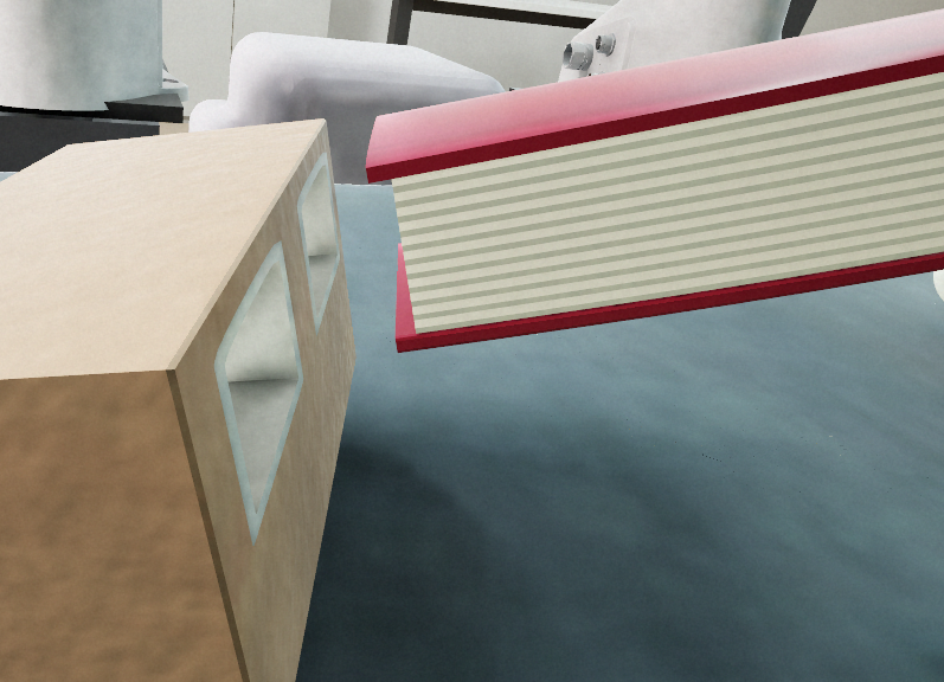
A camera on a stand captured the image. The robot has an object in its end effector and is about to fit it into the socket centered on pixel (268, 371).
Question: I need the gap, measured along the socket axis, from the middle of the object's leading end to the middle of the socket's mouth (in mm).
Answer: 19
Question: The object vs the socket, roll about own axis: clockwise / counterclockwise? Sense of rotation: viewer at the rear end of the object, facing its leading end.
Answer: Clockwise
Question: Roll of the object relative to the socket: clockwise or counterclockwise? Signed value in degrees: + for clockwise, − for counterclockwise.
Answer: +3
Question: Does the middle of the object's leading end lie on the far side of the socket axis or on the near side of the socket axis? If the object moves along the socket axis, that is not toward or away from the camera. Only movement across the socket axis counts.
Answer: Near side
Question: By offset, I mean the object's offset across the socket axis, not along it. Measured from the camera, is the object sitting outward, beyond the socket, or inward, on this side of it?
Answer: Inward
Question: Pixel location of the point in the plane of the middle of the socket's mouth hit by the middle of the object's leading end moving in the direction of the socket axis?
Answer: x=223, y=231
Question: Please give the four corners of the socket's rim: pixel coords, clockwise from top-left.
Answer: x=277, y=251, x=298, y=378, x=256, y=516, x=223, y=359
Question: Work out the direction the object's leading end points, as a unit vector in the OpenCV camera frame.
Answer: [-0.98, 0.14, 0.13]
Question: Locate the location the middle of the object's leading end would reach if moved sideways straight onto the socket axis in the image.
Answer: x=404, y=363
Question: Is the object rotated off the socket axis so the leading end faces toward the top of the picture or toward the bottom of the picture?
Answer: Down
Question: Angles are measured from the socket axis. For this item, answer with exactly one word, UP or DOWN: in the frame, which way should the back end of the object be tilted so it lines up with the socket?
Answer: DOWN
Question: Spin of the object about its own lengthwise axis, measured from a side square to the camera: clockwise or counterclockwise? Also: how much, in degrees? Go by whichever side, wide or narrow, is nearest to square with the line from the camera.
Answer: 14° counterclockwise
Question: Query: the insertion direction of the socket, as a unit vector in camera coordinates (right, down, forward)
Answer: [-0.99, 0.06, 0.14]
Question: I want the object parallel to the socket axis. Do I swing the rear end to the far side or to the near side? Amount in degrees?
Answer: 1° to the near side
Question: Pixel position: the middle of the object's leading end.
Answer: x=384, y=218
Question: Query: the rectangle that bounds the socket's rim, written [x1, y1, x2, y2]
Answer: [223, 251, 298, 516]
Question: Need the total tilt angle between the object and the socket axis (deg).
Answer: 5
